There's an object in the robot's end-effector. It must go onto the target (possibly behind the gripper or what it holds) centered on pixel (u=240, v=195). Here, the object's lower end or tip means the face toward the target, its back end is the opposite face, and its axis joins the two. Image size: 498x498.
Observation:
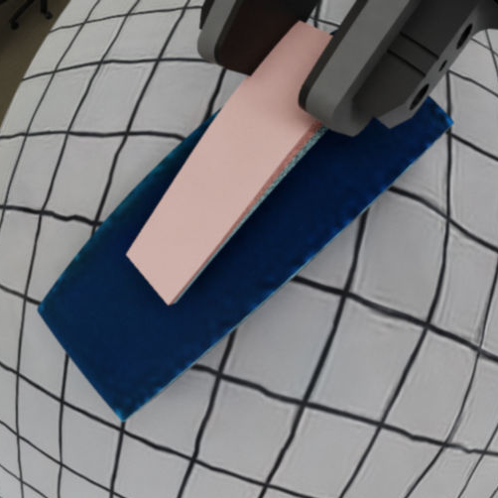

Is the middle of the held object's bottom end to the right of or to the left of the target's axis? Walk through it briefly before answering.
Lower end at (243, 164), target at (240, 195)
Gap along the axis ≈ 16.6 mm
Pushed straight on, it lands at (249, 186)
Its miss has a component of 11.2 px right
Scale that way ≈ 3.5 px/mm
Offset = 11.2 / 3.5 = 3.2 mm
Answer: right

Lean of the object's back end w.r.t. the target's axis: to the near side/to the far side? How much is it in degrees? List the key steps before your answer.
Lower end at (243, 164)
10 mm back along its center line: (226, 150)
If it were straight, that would be at (238, 145)
The difference has a component of 0.8 px to the near side
At about 4.27 px/mm, that's 0.8 / 4.27 = 0.2 mm
Its back end leans asin(0.2 / 10) = 1° that way, so its lower end points to the far side
Answer: 1° to the near side

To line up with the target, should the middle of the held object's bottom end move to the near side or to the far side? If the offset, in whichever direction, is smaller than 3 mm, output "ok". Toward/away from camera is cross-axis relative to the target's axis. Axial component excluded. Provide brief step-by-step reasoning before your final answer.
Lower end at (243, 164), target at (240, 195)
Gap along the axis ≈ 16.6 mm
Pushed straight on, it lands at (249, 186)
Its miss has a component of 6.6 px to the far side
Scale that way ≈ 3.28 px/mm
Offset = 6.6 / 3.28 = 2.0 mm
Answer: ok

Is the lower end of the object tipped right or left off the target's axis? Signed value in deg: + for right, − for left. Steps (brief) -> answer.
Lower end at (243, 164)
10 mm back along its center line: (226, 150)
If it were straight, that would be at (238, 145)
The difference has a component of 13.1 px left
At about 4.97 px/mm, that's 13.1 / 4.97 = 2.6 mm
Its back end leans asin(2.6 / 10) = 15° that way, so its lower end points right
Answer: +15

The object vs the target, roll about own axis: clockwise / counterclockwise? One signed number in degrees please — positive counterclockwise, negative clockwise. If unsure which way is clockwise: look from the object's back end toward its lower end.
+3

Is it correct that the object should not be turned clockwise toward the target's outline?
No
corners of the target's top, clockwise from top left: (34, 309), (341, 25), (457, 122), (121, 425)
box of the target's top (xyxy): [34, 25, 457, 425]
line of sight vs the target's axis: 18°
